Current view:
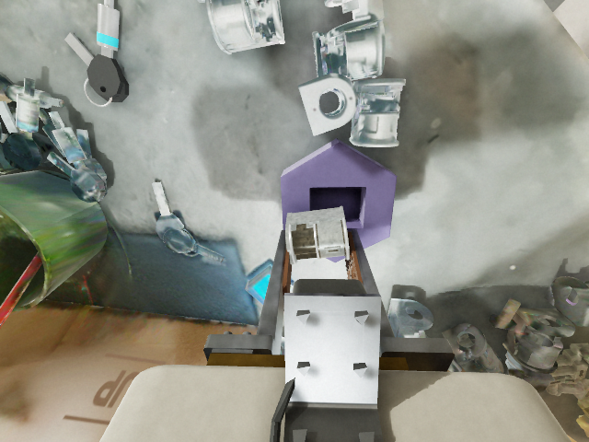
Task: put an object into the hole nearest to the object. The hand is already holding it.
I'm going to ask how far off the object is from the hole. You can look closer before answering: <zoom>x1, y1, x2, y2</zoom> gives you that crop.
<zoom>200, 140, 370, 310</zoom>
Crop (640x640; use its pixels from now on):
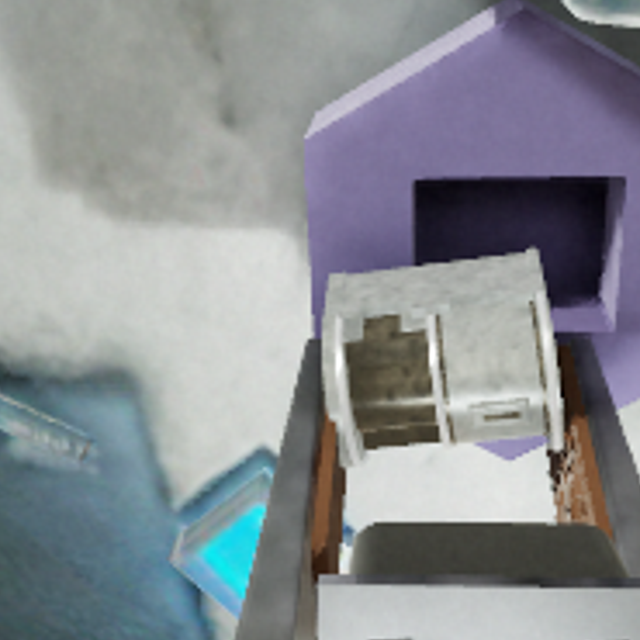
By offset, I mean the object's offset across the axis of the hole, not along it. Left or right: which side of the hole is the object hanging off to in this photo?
left
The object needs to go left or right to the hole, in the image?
Right
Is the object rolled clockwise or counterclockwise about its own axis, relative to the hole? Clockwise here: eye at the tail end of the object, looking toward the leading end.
counterclockwise
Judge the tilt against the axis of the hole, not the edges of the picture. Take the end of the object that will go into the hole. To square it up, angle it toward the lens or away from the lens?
Away from the lens
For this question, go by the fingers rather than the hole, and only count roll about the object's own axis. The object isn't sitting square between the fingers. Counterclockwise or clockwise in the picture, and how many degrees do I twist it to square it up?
Clockwise, 7.9°
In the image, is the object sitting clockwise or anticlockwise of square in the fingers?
anticlockwise
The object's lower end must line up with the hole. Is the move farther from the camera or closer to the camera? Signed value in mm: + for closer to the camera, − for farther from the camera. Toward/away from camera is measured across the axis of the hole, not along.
10
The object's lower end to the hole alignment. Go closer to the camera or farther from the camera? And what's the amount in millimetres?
10 mm closer
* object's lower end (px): (441, 327)
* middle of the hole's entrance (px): (515, 256)
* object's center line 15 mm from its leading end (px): (443, 375)
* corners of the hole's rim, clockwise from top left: (412, 177), (626, 176), (614, 331), (412, 331)
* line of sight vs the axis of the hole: 20.6°
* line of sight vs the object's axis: 33.3°
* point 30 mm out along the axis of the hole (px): (530, 322)
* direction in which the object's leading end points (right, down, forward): [0.05, -0.53, 0.85]
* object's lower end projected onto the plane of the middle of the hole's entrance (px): (441, 314)
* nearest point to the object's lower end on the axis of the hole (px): (518, 267)
